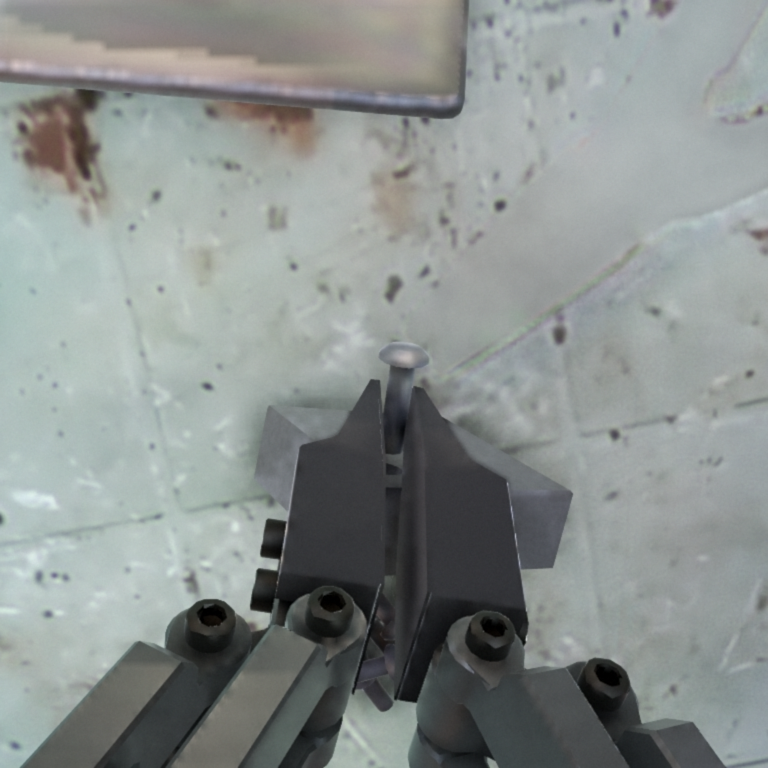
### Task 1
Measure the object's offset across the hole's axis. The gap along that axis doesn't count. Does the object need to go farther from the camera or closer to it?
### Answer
Closer to the camera, by 5.2 mm.

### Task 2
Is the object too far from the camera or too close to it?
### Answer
Too far from the camera, by 5.2 mm.

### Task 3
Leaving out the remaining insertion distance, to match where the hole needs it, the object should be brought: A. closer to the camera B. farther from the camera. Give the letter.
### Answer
A

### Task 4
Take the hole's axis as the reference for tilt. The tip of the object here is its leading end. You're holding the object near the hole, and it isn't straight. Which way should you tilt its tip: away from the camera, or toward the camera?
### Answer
toward

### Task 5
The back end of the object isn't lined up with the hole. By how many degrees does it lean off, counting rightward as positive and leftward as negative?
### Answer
-4°
